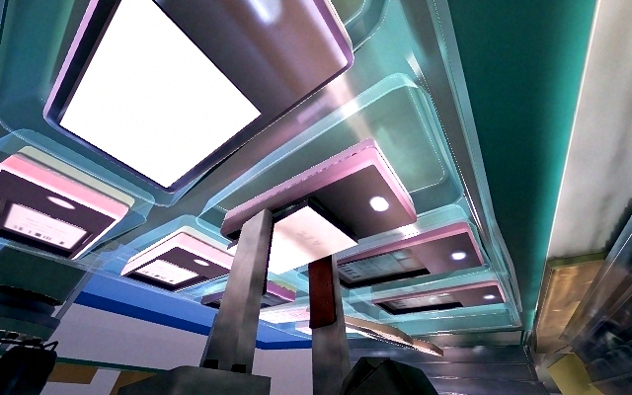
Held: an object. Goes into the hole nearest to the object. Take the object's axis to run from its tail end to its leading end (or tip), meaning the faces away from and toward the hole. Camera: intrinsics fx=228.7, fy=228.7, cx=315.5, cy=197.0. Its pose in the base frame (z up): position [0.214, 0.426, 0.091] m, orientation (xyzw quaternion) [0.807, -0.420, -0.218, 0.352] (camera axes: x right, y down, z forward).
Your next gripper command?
Turn the object 5.1° clockwise, as seen from its tail end. Then guide it straight in.

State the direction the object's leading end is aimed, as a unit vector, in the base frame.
[-0.03, -0.01, -1.00]

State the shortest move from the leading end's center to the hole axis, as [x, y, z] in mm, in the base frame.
[-0.4, 0.3, 0.0]

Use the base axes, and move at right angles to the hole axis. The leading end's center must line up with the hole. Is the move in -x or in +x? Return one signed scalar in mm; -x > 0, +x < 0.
+0.4

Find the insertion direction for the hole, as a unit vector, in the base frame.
[0.00, 0.00, -1.00]
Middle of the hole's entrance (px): [290, 236]
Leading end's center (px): [290, 240]
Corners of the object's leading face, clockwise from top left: [228, 243], [308, 198], [357, 237], [278, 268]
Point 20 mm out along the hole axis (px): [285, 267]
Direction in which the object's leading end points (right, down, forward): [0.05, -0.73, 0.68]
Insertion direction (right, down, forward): [0.06, -0.75, 0.66]
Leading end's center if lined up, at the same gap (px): [289, 240]
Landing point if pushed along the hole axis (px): [291, 236]
